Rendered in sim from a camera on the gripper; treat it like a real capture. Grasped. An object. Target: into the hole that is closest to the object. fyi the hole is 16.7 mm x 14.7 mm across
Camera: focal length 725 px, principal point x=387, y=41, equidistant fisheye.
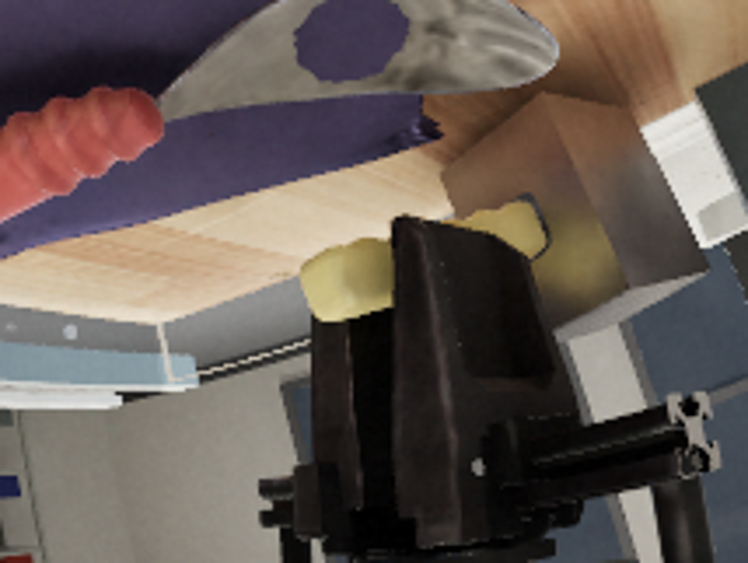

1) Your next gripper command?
Swing the object's back end 8 degrees up in the image, pivoting on its leading end. Move the object 2.4 mm farther from the camera. Then push it straight in.
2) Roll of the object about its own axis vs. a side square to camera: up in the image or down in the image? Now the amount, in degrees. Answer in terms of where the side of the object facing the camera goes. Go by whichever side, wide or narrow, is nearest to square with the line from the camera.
up, 13 degrees
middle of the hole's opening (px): x=516, y=234
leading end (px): x=520, y=234
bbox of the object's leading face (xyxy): [493, 201, 549, 265]
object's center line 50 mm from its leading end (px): x=341, y=280
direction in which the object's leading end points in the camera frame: [0.72, 0.04, 0.69]
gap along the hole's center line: 1.7 mm
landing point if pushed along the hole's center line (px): x=525, y=234
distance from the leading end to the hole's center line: 2.4 mm
